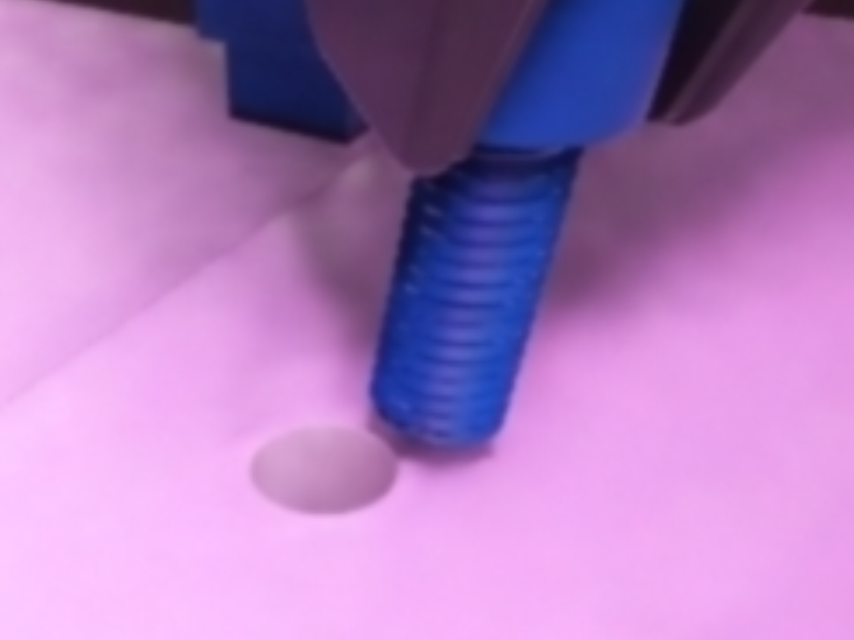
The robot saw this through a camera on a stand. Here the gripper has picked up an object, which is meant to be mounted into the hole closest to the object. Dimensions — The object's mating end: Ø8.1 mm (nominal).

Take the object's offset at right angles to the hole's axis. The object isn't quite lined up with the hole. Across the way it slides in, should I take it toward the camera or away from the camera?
toward
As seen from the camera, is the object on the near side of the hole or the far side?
far
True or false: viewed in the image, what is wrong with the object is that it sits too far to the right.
True
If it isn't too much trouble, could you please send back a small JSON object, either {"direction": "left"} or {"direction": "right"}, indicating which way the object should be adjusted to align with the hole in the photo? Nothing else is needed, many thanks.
{"direction": "left"}
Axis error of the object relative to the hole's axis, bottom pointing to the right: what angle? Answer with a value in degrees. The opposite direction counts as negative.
-8
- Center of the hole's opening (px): (322, 466)
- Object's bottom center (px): (434, 405)
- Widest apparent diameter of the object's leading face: 140 px
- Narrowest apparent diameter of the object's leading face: 74 px
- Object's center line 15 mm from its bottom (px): (488, 190)
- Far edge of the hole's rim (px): (325, 422)
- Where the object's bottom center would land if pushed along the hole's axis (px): (432, 446)
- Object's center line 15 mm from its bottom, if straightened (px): (446, 195)
